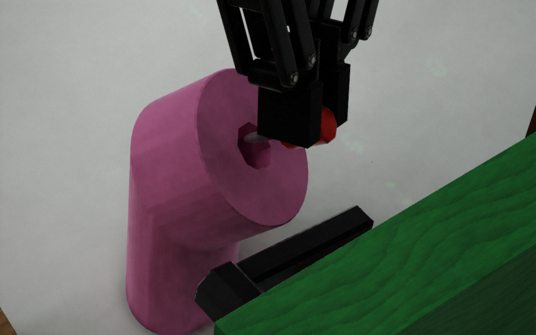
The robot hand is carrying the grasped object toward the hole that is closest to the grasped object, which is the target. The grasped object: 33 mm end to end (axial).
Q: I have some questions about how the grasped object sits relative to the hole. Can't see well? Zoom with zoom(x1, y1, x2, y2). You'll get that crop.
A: zoom(170, 50, 380, 260)
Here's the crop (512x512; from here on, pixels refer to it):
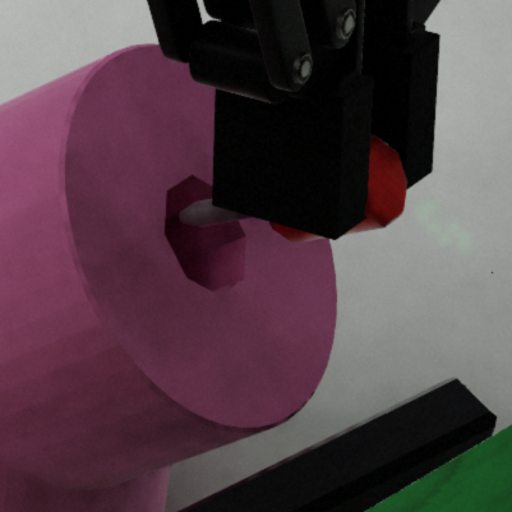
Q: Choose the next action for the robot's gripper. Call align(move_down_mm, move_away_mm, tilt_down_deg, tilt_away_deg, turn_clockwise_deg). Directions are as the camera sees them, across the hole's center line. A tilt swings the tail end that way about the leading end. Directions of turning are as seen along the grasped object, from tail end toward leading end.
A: align(3.4, 7.9, -10, 0, 0)
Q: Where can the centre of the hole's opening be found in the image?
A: (205, 235)
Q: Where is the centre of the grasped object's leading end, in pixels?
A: (181, 217)
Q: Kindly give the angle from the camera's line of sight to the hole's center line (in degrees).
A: 52
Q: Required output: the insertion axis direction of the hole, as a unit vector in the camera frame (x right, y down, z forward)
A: [-0.74, 0.29, 0.61]
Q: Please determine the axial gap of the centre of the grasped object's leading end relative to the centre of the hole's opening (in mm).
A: 3.3
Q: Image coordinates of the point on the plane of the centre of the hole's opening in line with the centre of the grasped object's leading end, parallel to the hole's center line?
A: (162, 225)
